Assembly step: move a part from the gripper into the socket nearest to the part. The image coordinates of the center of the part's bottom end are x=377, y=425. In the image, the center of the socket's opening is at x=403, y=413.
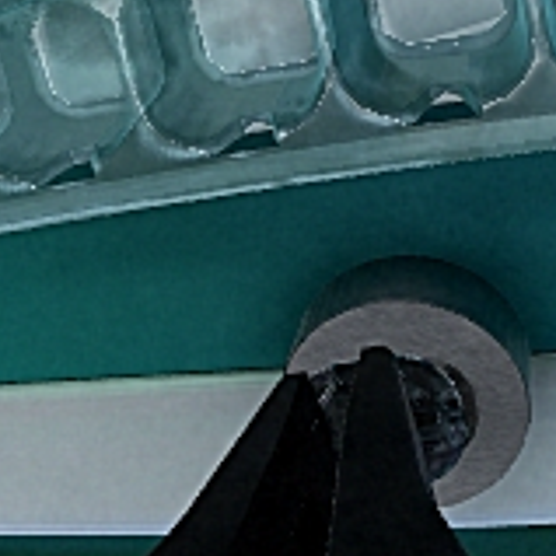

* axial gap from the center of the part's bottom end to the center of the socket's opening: 37.8 mm
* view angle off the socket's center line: 33 degrees
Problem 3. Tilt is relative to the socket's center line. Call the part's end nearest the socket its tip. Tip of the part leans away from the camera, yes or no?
Yes
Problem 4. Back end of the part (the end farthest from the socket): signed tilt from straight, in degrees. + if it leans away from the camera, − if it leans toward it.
-7°
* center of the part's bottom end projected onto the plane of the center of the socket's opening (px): x=403, y=302
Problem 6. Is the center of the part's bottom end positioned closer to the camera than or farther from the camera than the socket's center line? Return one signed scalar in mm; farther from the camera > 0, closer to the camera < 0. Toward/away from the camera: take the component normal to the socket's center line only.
-22.1
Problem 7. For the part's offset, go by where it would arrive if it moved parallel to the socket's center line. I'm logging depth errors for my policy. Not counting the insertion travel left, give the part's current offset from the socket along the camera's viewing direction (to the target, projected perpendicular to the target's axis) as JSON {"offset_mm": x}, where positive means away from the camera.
{"offset_mm": -22.1}
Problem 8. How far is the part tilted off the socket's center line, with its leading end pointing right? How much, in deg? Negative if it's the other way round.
0
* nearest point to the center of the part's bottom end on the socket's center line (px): x=379, y=548
